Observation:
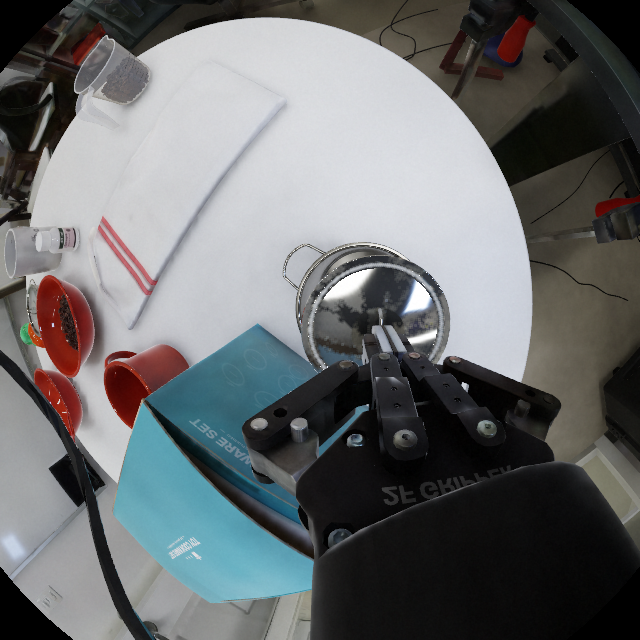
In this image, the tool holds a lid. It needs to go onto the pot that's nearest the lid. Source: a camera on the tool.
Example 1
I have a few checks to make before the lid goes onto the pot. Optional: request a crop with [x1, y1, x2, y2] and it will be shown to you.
[250, 190, 510, 450]
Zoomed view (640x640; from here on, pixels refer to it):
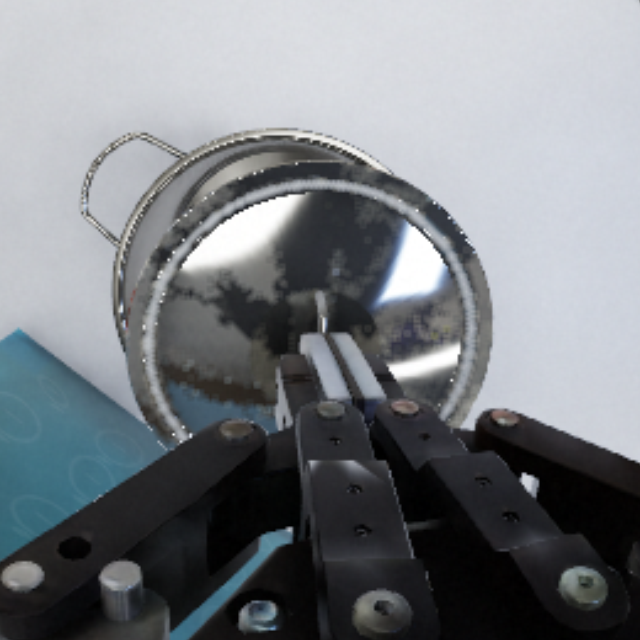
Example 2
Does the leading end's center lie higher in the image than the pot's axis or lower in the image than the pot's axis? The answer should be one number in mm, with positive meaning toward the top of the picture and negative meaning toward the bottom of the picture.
-9.3
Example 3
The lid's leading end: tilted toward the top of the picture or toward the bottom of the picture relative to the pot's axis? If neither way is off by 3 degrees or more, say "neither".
Up
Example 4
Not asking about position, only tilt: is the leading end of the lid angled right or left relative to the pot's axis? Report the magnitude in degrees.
6 degrees left
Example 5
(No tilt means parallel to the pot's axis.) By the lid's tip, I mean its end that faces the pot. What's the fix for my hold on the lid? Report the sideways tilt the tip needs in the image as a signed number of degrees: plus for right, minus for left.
6°
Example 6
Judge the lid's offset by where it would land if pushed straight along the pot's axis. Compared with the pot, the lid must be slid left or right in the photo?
Left
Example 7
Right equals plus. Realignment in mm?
-10.4 mm
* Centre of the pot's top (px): (277, 300)
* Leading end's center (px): (313, 346)
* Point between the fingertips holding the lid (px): (319, 369)
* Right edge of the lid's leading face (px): (467, 346)
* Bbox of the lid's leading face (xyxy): [150, 183, 468, 484]
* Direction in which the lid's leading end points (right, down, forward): [0.06, -0.33, 0.94]
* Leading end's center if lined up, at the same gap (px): (276, 311)
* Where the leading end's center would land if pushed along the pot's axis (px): (312, 334)
